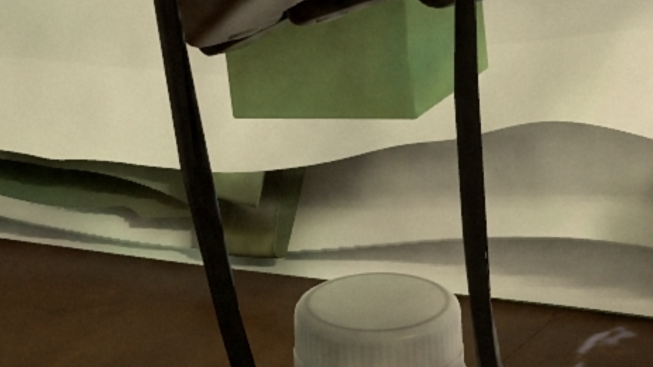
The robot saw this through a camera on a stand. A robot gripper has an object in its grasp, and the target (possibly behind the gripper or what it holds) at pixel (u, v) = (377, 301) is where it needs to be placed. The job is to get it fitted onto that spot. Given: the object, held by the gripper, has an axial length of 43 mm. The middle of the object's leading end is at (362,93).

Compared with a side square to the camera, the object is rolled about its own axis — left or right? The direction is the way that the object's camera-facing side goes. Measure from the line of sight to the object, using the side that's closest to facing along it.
left
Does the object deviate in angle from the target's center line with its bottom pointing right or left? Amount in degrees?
right, 4.3°
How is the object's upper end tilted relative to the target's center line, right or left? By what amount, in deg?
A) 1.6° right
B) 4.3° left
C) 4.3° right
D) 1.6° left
B
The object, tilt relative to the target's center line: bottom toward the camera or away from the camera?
toward
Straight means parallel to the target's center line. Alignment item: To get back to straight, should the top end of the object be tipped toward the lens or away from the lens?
The top end should be tipped 5.9° toward the lens.
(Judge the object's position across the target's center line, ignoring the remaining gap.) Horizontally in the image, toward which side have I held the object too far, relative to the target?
The left.
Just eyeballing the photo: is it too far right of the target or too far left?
It's too far left.
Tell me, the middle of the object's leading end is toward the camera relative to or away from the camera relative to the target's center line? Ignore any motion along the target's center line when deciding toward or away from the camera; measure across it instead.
toward
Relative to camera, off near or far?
Near
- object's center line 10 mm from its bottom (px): (356,33)
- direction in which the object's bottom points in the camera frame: [0.11, 0.96, 0.24]
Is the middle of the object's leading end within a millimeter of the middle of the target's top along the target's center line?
no
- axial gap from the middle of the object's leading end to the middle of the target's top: 37.4 mm
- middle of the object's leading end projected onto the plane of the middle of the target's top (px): (369,305)
